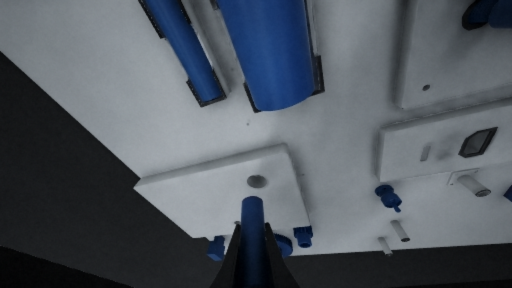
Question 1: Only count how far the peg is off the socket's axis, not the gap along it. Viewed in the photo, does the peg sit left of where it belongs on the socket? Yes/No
Yes

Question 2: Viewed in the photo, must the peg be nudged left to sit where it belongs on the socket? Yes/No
No

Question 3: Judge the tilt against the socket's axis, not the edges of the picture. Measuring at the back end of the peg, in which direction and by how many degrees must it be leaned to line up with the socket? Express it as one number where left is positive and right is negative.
+7°
